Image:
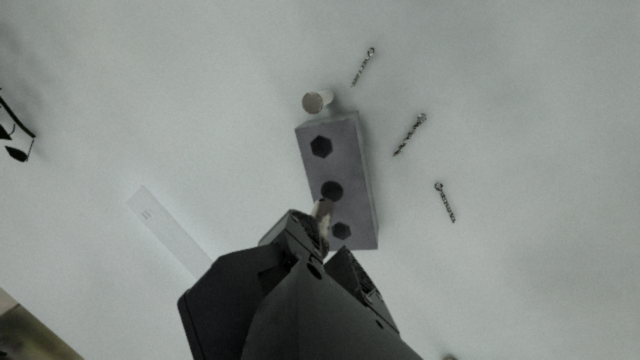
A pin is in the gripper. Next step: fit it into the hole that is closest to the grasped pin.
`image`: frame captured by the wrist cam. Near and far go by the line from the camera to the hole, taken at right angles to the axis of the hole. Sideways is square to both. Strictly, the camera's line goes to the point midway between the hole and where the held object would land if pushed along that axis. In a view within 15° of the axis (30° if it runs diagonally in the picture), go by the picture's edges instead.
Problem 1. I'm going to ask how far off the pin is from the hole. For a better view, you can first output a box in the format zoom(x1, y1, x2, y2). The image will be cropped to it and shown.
zoom(270, 150, 370, 250)
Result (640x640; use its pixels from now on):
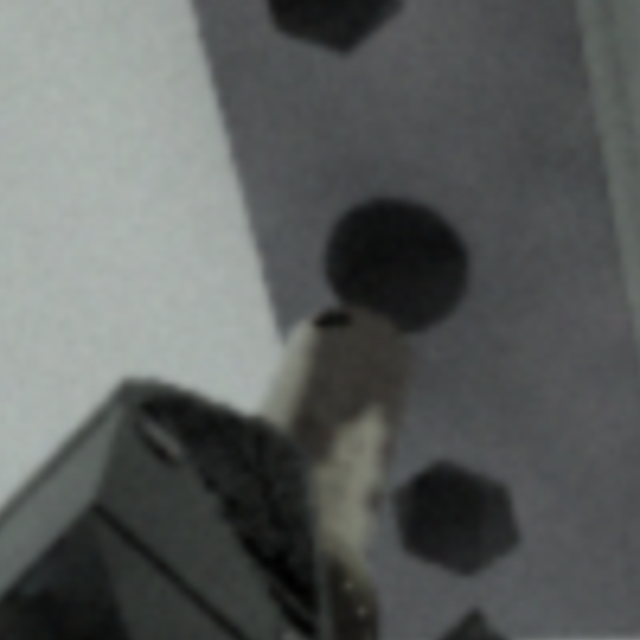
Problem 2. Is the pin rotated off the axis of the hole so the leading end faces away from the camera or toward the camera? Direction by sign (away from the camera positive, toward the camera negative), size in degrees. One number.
3.9
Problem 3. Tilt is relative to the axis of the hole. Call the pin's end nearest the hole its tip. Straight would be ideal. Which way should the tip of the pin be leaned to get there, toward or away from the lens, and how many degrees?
Toward the lens, 3.9°
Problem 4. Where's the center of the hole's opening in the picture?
(395, 266)
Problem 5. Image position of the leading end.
(350, 366)
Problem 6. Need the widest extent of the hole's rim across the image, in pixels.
148 px
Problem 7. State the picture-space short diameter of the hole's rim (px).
130 px
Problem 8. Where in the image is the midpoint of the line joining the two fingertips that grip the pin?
(273, 580)
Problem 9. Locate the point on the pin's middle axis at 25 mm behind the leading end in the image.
(319, 450)
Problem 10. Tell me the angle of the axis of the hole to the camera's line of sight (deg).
27.6 deg
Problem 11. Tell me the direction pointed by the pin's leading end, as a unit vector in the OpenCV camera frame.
[0.18, -0.34, 0.92]
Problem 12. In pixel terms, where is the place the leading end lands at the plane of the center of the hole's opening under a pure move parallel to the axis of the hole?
(391, 274)
